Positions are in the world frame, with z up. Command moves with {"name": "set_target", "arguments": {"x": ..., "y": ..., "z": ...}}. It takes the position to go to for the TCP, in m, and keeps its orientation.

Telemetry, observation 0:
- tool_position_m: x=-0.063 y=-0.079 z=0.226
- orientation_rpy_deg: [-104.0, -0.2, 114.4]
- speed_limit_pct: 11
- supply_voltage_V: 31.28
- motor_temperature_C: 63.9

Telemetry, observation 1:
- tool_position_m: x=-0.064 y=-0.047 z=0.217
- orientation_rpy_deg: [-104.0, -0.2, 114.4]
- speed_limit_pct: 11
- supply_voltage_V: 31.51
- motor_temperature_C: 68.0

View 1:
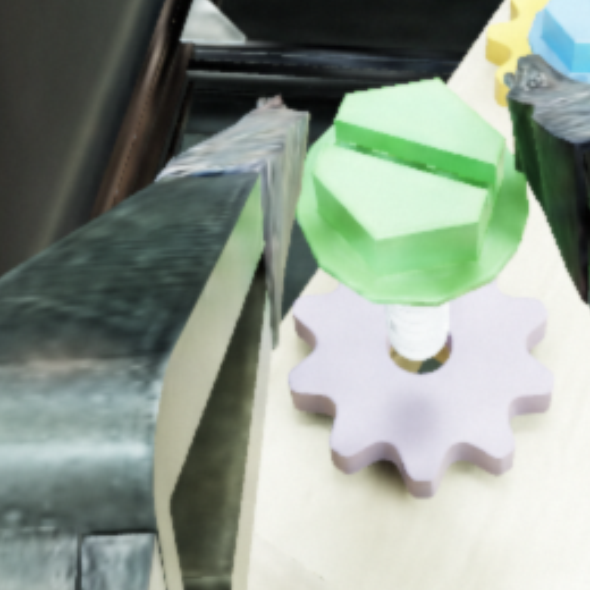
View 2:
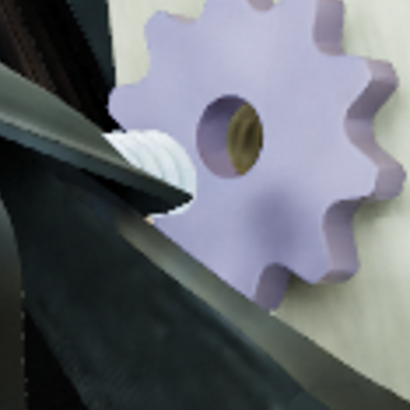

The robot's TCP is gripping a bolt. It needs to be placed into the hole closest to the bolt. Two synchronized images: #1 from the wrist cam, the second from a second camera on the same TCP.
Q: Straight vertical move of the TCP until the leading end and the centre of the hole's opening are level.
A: {"name": "set_target", "arguments": {"x": -0.064, "y": -0.047, "z": 0.196}}
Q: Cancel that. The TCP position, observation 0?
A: x=-0.063 y=-0.079 z=0.226
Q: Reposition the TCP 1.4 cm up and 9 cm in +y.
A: {"name": "set_target", "arguments": {"x": -0.064, "y": 0.043, "z": 0.231}}
